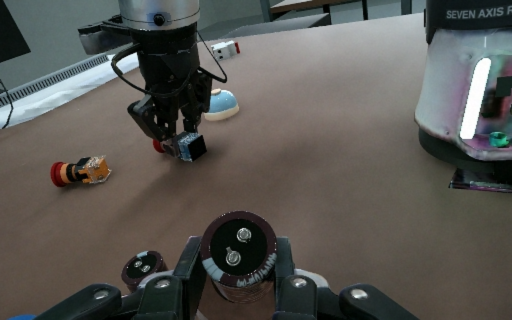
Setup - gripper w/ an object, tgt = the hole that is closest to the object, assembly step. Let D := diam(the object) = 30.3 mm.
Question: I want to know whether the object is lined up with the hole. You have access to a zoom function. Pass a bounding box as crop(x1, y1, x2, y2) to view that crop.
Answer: crop(160, 170, 310, 320)
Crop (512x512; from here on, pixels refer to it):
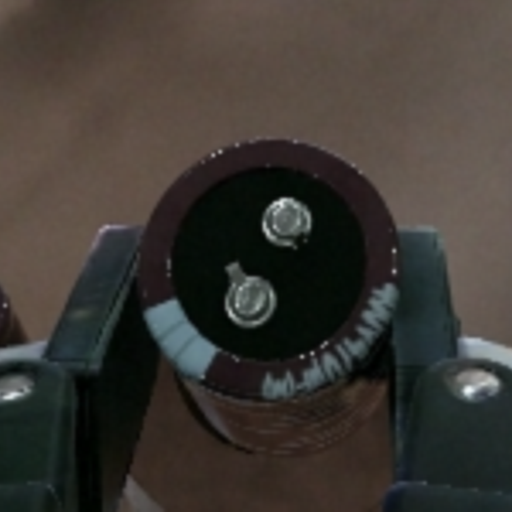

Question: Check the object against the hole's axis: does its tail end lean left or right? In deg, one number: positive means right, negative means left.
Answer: -8

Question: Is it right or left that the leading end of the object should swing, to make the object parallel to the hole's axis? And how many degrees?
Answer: 8° left

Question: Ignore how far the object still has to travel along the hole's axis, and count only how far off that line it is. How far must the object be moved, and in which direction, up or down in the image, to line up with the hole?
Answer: 4.2 mm up

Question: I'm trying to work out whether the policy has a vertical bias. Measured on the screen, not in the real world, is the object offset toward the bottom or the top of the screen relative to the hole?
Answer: Bottom

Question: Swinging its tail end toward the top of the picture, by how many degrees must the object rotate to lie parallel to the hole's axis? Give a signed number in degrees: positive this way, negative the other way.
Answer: 1
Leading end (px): (290, 348)
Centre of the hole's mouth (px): (272, 349)
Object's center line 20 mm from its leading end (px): (282, 315)
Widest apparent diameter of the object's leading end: 214 px
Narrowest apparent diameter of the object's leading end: 205 px
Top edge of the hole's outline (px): (274, 252)
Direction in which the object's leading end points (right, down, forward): [0.03, 0.50, 0.86]
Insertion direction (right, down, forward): [-0.12, 0.52, 0.85]
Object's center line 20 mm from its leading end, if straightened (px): (304, 311)
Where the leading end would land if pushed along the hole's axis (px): (279, 376)
